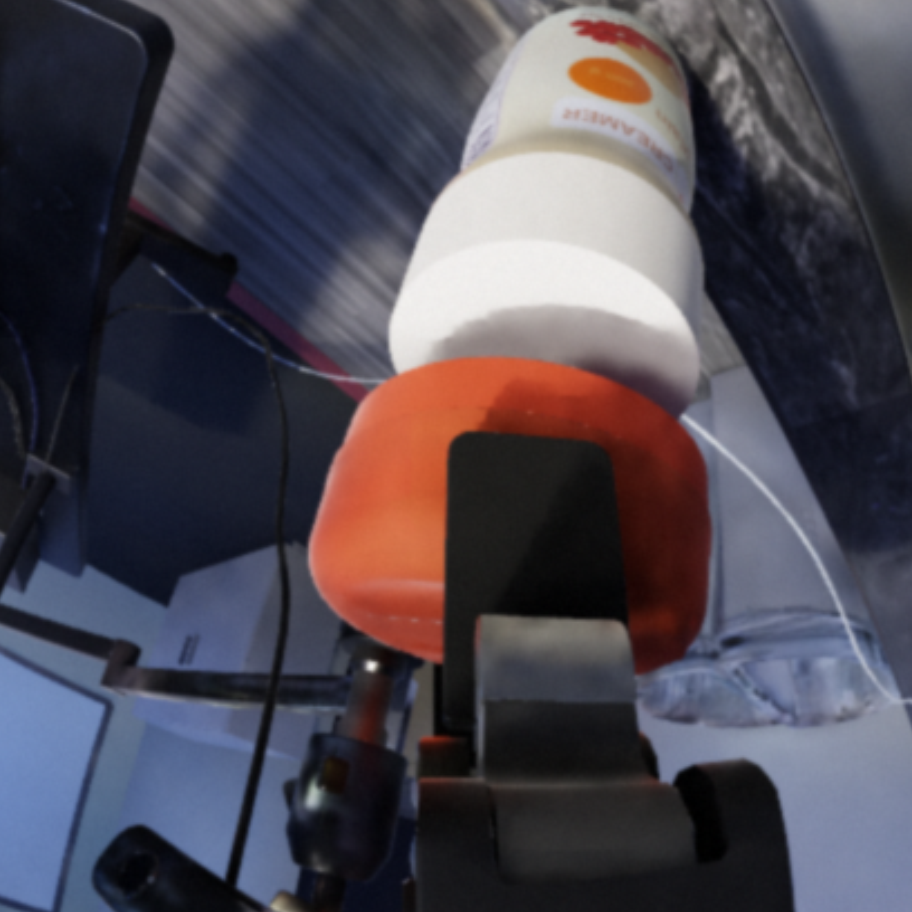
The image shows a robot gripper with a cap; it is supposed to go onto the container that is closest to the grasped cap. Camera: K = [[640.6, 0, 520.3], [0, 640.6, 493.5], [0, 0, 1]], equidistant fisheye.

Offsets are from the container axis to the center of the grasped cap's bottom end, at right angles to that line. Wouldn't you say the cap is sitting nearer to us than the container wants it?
No
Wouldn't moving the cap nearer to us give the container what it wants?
Yes
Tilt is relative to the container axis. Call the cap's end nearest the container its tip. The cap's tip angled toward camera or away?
toward
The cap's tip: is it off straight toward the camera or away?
Toward, by 4°.
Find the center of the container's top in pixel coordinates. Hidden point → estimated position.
(540,370)
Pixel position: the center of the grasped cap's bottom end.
(525,476)
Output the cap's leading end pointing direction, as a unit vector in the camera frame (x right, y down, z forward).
[0.15, -0.86, 0.48]
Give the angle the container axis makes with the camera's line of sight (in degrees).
46°
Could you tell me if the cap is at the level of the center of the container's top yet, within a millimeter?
no
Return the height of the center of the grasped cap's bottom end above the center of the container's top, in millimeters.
20.5 mm
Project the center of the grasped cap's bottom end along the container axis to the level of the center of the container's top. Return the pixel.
(539,399)
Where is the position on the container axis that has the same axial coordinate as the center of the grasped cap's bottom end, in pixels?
(526,448)
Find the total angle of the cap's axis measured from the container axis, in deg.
4°
